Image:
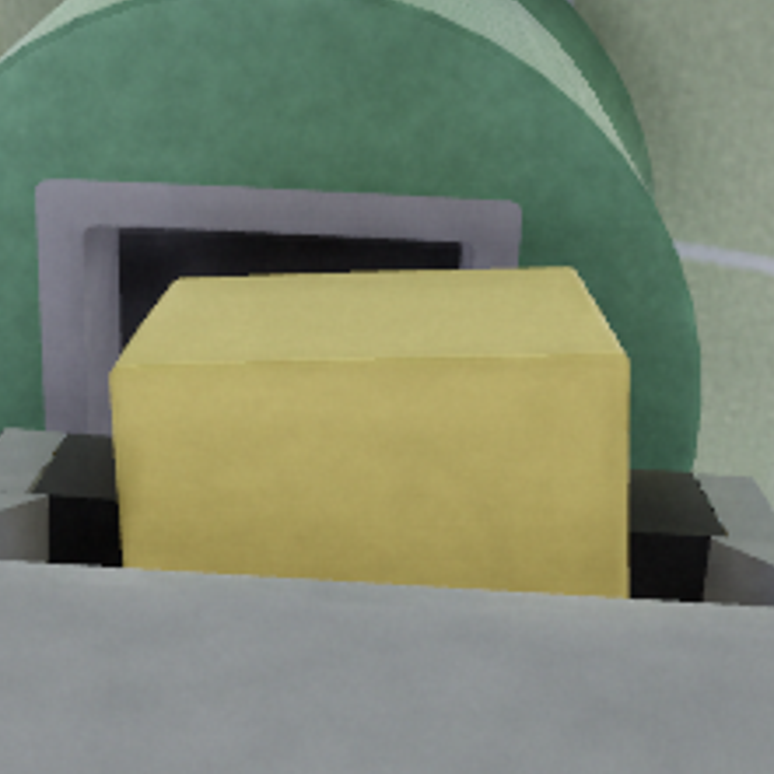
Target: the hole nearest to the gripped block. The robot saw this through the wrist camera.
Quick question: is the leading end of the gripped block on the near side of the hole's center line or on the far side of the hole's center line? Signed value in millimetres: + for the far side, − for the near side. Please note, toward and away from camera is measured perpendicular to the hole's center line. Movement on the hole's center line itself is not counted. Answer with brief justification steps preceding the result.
Leading end at (381, 468), hole at (276, 416)
Gap along the axis ≈ 12.8 mm
Pushed straight in, it lands at (381, 410)
Its miss has a component of 14.2 px to the near side
Scale that way ≈ 9.83 px/mm
Offset = 14.2 / 9.83 = 1.4 mm
So: -1.4

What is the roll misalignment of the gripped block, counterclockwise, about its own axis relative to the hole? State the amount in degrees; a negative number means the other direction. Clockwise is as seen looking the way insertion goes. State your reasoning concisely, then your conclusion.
Across its leading end, its midline runs from (183, 475) to (576, 461)
Matched to the hole, that would run from (182, 462) to (576, 475)
So it's rolled about 4° counterclockwise
So: 4

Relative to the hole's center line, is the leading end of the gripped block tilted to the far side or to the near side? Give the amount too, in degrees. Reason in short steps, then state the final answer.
Leading end at (381, 468)
20 mm back along its center line: (385, 544)
If it were straight, that would be at (380, 581)
The difference has a component of 36.7 px to the near side
At about 11.85 px/mm, that's 36.7 / 11.85 = 3.1 mm
Its rear end leans asin(3.1 / 20) = 9° that way, so its leading end points to the far side
So: Far side, 9°

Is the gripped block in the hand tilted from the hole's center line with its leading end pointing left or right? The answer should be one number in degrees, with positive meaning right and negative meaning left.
0
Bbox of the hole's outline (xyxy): [82, 223, 475, 590]
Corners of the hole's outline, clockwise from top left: (82, 223), (475, 242), (451, 590), (90, 578)
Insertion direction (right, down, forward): [-0.04, -0.37, 0.93]
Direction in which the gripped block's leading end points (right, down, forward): [-0.06, -0.22, 0.97]
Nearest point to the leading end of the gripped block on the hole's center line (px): (267, 475)
